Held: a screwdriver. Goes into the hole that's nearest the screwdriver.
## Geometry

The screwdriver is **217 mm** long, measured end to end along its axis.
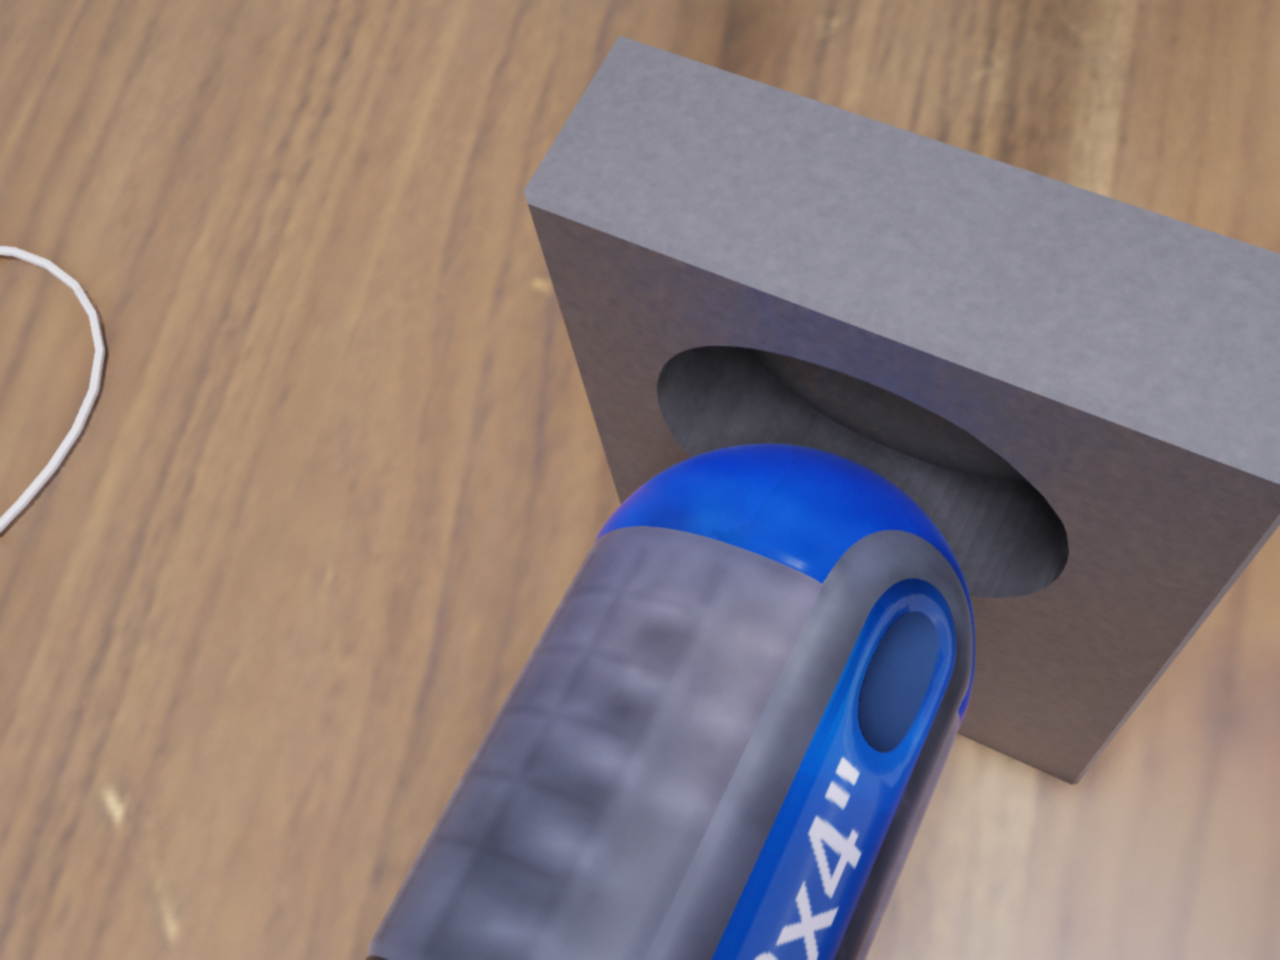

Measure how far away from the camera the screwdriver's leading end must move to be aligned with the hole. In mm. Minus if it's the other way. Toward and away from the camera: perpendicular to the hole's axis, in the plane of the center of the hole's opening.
-2
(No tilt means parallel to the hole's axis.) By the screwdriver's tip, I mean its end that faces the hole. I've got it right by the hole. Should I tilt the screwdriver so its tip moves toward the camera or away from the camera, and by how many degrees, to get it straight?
Tip toward the camera, 7°
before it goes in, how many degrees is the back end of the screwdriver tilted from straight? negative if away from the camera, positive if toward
+7°
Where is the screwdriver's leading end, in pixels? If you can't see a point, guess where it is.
(844, 491)
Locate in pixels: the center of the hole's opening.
(853, 481)
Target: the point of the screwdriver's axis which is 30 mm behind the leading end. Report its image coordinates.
(695, 795)
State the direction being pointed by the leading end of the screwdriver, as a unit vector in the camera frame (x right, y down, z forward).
[0.45, -0.79, 0.42]
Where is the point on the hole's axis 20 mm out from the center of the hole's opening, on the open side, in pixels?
(754, 686)
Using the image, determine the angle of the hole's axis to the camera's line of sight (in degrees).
68°
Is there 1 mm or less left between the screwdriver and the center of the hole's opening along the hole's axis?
yes
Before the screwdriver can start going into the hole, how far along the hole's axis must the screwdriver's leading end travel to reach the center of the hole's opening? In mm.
0 mm
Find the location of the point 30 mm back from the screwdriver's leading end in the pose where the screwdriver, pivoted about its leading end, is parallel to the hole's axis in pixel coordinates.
(692, 803)
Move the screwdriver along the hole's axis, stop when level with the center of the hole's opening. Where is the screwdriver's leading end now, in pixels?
(846, 487)
